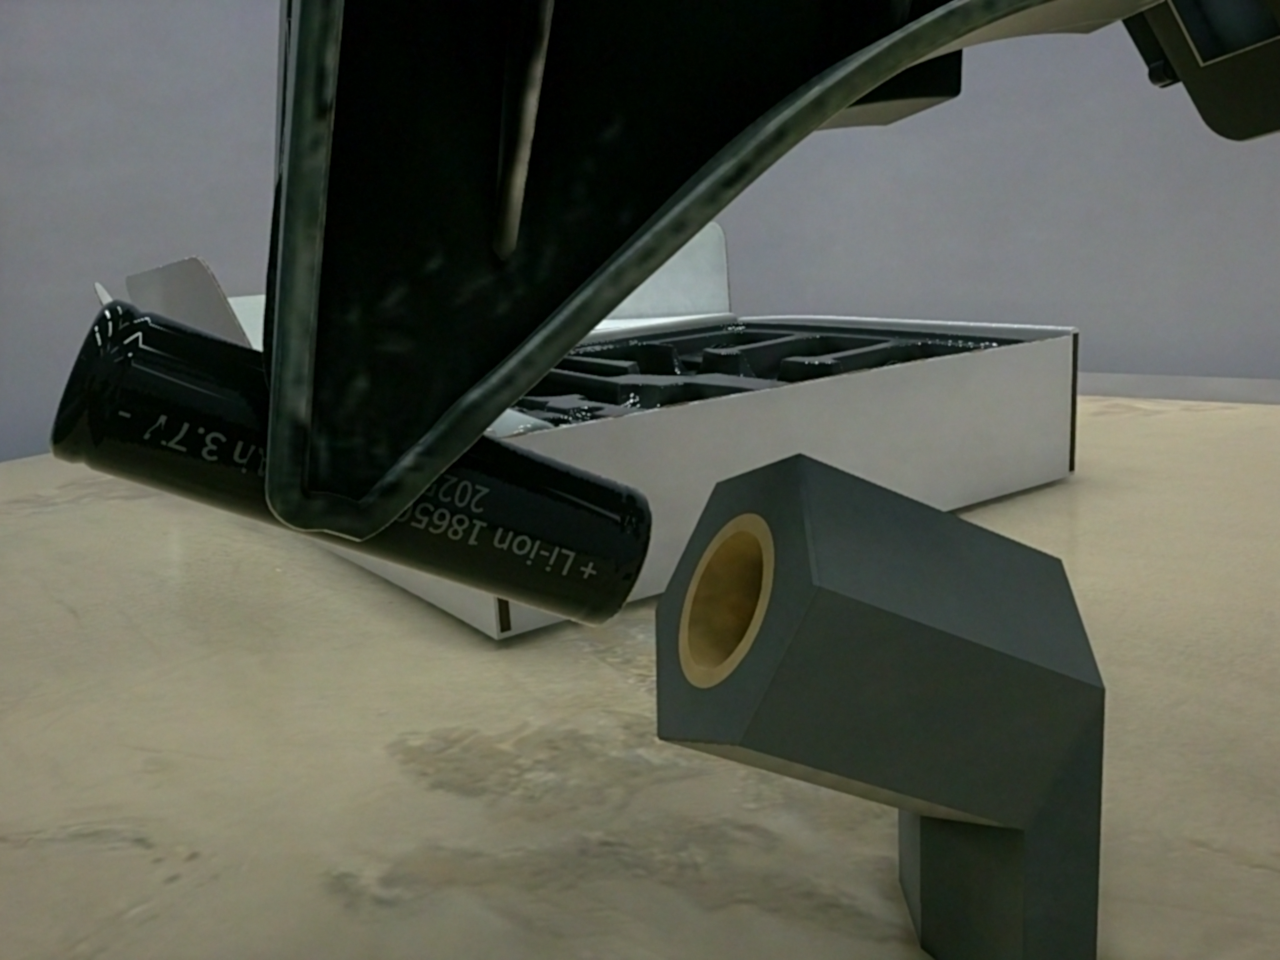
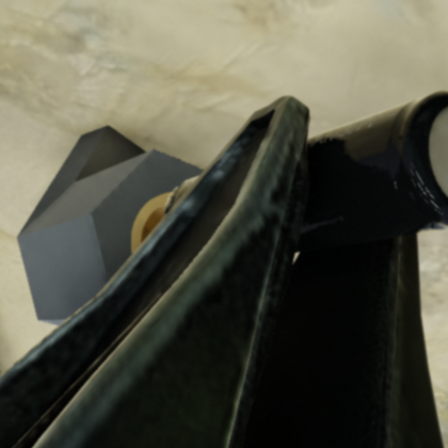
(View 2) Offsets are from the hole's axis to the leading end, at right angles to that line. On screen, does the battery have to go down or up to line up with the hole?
Down
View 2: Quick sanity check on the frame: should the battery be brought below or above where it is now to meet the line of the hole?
Below
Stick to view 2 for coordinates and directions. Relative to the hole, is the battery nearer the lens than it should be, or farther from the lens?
Nearer
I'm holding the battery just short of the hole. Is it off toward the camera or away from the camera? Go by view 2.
It's off toward the camera.
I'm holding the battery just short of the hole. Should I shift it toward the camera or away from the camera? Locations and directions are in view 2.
I should shift it away from the camera.
